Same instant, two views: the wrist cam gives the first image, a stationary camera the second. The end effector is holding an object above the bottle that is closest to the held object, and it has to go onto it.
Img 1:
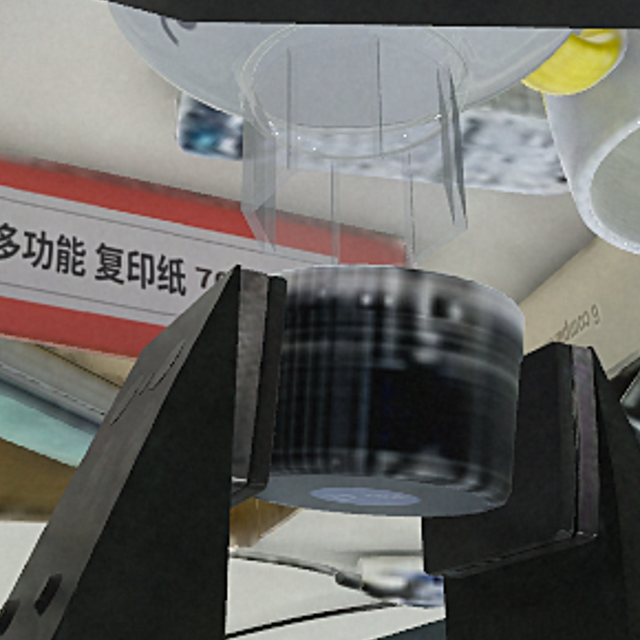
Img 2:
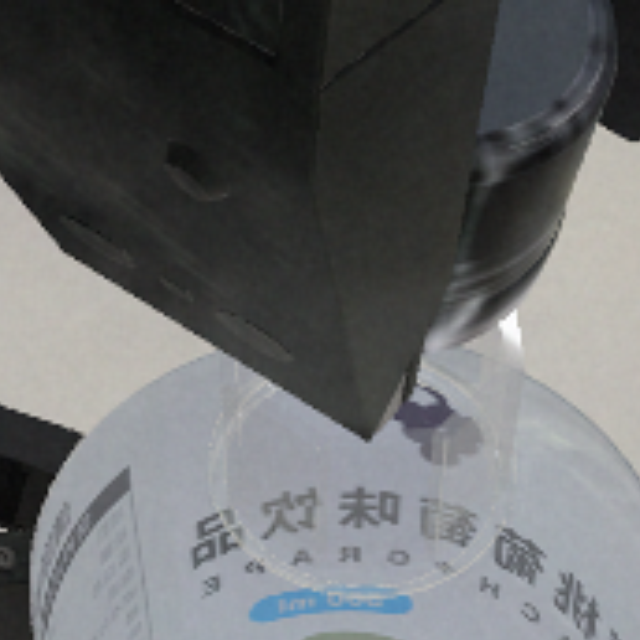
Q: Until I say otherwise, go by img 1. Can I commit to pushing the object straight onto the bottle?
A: No. Swing the object's back end 5 degrees to the right and 11 degrees toward the viewer, pivoting on its leading end. Shift the object 2 mm to the left and 2 mm away from the viewer. Then guide it straight on.
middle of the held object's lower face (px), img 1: [375, 311]
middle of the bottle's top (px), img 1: [355, 221]
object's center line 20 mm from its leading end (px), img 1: [364, 494]
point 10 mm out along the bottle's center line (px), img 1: [357, 297]
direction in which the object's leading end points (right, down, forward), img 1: [0.08, -0.96, 0.29]
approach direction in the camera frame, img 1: [0.00, -0.89, 0.46]
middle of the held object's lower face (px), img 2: [349, 190]
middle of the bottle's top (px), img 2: [368, 327]
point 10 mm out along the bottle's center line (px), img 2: [371, 238]
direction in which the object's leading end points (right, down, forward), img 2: [-0.20, 0.46, 0.86]
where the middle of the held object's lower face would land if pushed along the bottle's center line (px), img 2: [347, 308]
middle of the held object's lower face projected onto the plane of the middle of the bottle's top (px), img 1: [371, 211]
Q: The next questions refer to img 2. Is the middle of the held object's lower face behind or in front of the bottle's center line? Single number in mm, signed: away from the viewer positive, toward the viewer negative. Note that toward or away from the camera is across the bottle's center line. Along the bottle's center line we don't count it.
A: +2
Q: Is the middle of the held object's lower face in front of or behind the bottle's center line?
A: behind
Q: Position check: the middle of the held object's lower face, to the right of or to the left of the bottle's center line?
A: left
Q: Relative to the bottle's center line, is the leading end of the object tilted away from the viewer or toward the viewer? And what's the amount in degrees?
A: away, 6 degrees
